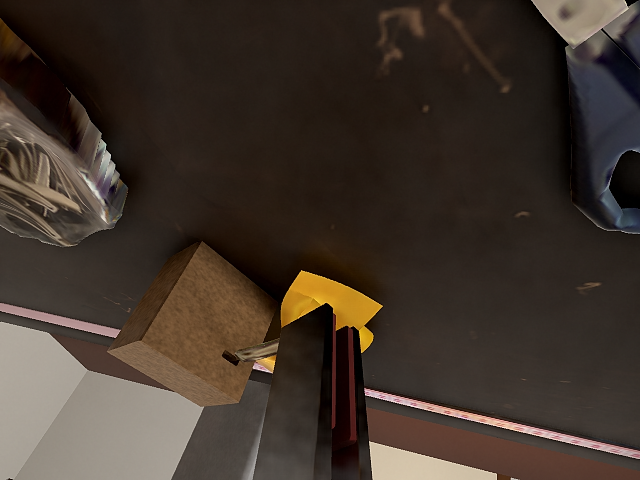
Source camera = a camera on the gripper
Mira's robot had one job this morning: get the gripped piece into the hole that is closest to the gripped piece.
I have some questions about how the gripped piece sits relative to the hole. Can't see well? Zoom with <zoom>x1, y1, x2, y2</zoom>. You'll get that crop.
<zoom>200, 310, 300, 410</zoom>
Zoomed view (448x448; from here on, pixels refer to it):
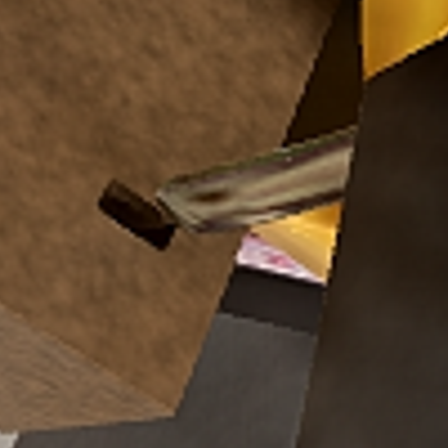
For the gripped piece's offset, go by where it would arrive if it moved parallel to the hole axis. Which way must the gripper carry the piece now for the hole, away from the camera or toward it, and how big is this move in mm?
Toward the camera, 1.7 mm.
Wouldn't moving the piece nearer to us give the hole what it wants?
Yes
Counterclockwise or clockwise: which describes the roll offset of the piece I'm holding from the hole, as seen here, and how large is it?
Clockwise, 11.6°.
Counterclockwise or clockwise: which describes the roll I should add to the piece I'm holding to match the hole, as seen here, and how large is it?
Counterclockwise, 11.6°.
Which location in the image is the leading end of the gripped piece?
(170,211)
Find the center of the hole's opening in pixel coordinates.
(137,215)
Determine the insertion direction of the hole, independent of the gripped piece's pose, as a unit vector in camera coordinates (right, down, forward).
[-0.71, 0.30, 0.63]
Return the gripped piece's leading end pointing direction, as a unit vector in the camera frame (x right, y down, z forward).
[-0.72, 0.31, 0.61]
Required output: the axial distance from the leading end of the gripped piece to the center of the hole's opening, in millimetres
3.0 mm
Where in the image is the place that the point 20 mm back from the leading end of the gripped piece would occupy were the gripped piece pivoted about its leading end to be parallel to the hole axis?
(300,183)
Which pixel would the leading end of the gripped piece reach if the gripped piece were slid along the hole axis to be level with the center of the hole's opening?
(152,215)
